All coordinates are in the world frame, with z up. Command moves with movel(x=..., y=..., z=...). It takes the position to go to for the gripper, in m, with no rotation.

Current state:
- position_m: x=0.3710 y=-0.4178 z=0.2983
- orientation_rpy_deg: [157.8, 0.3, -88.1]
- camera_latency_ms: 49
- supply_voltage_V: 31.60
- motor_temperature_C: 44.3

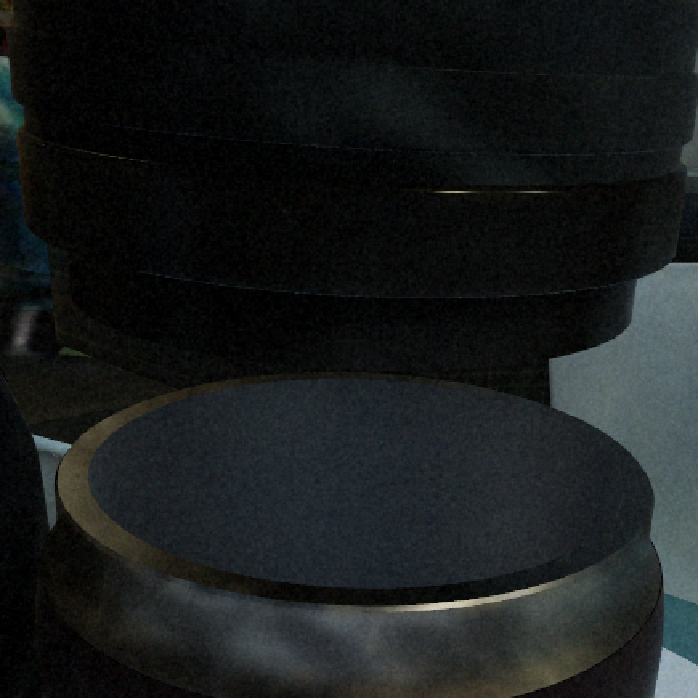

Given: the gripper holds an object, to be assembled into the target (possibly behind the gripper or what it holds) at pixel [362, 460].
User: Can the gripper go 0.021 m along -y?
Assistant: movel(x=0.3710, y=-0.4388, z=0.2983)

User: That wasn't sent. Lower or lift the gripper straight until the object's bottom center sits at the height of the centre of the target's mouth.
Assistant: movel(x=0.3710, y=-0.4178, z=0.2758)
